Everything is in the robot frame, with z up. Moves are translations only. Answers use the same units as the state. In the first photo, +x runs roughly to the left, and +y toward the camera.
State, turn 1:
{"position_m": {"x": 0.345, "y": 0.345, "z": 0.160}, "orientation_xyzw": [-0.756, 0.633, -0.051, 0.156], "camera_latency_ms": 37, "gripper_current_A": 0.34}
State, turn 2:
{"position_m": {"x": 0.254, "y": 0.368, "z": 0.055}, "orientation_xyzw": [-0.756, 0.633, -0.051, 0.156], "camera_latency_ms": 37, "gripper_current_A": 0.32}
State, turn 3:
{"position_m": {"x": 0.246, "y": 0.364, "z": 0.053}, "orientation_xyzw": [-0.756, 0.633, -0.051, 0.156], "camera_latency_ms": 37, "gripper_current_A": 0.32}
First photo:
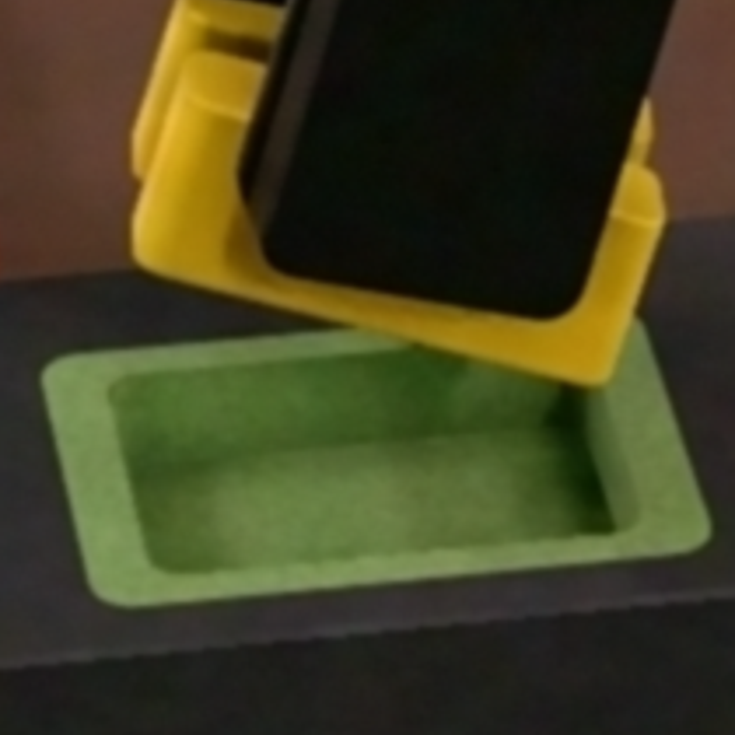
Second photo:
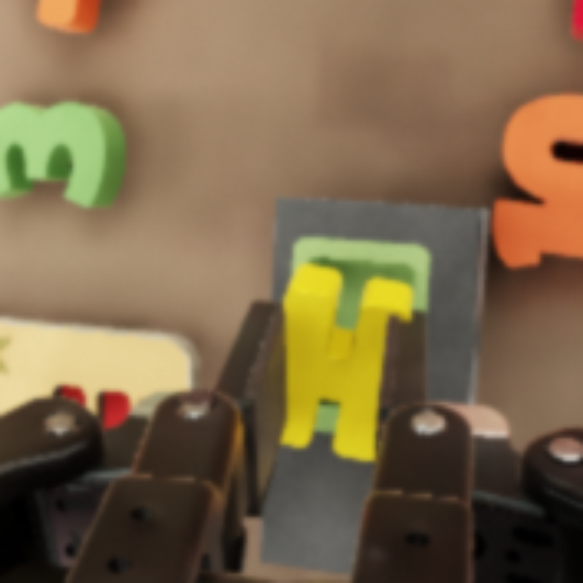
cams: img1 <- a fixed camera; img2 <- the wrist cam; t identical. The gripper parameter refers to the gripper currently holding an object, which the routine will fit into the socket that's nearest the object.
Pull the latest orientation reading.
[-0.756, 0.633, -0.051, 0.156]
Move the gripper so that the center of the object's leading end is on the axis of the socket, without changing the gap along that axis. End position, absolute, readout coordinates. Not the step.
{"x": 0.245, "y": 0.364, "z": 0.053}
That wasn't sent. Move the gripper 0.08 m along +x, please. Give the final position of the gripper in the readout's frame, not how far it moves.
{"x": 0.326, "y": 0.364, "z": 0.053}
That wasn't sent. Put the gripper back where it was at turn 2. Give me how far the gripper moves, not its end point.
{"x": 0.008, "y": 0.004, "z": 0.002}
